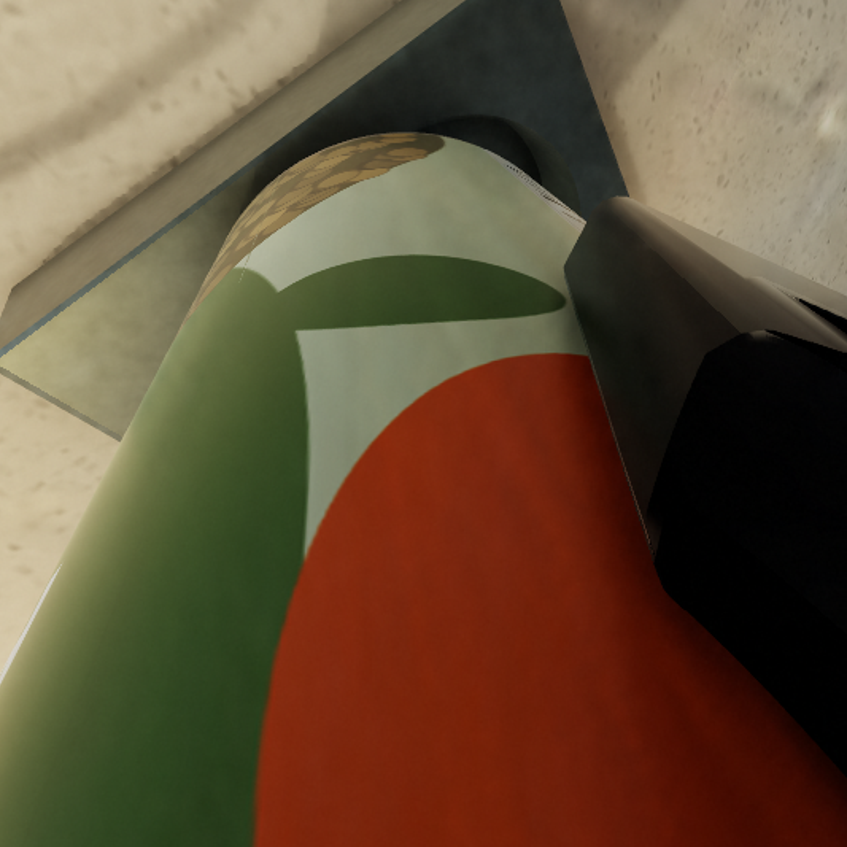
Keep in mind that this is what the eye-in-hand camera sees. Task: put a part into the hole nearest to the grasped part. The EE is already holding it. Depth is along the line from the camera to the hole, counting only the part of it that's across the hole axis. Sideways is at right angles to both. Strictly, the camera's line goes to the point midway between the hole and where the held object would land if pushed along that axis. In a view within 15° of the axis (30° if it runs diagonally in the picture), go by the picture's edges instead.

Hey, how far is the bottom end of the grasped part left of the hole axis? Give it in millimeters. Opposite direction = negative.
15
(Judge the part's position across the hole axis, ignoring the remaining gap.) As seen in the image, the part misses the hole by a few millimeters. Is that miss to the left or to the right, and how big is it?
To the left, 15 mm
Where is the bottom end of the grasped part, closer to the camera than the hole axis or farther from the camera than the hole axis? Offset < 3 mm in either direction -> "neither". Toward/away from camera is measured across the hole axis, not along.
Closer
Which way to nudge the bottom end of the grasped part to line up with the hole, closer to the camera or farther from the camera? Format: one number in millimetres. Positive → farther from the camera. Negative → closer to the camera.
14
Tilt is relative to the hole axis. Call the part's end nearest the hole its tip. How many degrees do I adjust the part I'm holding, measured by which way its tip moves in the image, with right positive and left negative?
-10.4°
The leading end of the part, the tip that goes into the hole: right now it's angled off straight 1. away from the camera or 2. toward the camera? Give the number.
1
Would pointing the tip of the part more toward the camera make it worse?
No
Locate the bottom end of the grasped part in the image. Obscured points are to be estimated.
(404, 312)
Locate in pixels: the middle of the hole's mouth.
(457, 269)
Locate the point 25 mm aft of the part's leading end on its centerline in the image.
(420, 384)
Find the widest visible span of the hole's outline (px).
311
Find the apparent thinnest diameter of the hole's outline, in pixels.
242
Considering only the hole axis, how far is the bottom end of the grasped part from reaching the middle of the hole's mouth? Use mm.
15 mm
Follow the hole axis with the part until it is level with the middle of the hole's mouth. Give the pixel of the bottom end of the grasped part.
(378, 278)
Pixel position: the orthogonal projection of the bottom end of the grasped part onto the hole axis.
(489, 298)
